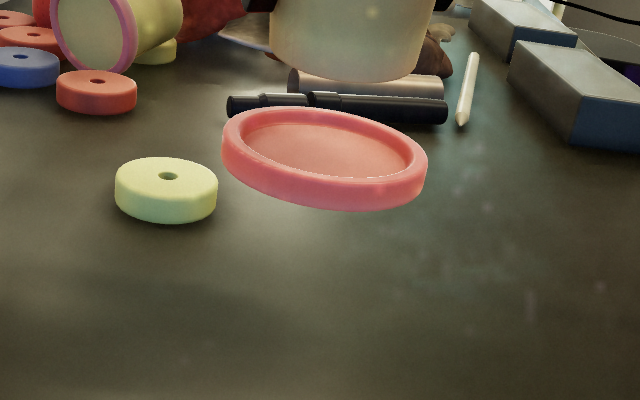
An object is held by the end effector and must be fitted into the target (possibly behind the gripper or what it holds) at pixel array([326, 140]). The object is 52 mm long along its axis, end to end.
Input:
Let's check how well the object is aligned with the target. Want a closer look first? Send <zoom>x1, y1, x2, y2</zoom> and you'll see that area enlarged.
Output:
<zoom>180, 0, 460, 280</zoom>
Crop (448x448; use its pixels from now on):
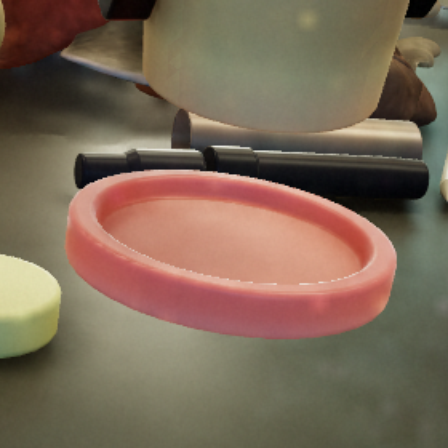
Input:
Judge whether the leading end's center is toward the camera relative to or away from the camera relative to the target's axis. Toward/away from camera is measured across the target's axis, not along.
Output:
Away
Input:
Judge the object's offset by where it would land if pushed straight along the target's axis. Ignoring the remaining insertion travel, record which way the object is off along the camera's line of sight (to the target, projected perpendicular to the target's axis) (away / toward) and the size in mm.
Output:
Away, 2.6 mm
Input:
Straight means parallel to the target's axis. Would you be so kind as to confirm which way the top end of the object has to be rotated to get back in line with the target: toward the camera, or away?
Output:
Away
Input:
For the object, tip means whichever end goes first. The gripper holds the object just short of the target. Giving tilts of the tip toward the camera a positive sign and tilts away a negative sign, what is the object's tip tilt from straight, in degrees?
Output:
-8°
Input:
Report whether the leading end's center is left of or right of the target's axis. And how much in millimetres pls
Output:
Right, 0.3 mm
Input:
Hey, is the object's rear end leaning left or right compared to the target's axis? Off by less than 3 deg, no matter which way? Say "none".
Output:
none
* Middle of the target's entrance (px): (234, 224)
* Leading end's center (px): (260, 83)
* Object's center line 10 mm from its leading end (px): (270, 23)
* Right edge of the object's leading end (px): (378, 102)
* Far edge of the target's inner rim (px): (241, 181)
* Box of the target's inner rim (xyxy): [95, 176, 370, 282]
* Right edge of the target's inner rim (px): (372, 248)
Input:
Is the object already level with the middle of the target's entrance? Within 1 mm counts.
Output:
No
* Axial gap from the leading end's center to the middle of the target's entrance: 23.0 mm
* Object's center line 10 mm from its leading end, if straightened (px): (271, 20)
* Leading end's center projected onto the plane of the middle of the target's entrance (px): (237, 219)
